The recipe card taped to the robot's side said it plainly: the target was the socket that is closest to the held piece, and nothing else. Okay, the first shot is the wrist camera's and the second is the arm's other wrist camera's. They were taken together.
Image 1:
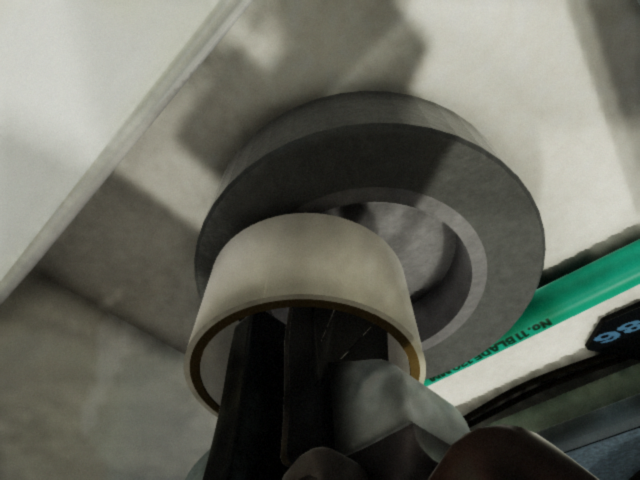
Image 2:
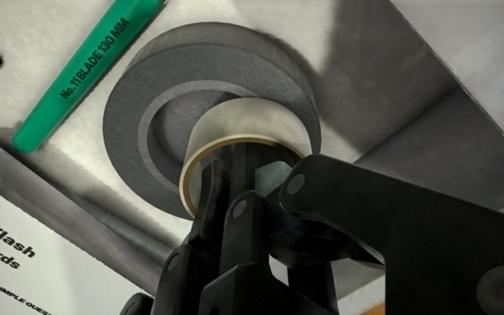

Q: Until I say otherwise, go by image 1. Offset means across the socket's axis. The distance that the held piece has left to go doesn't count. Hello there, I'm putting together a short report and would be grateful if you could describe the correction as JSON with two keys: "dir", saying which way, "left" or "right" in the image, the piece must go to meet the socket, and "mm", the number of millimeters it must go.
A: {"dir": "right", "mm": 13.9}
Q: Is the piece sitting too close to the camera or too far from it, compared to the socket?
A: Too close
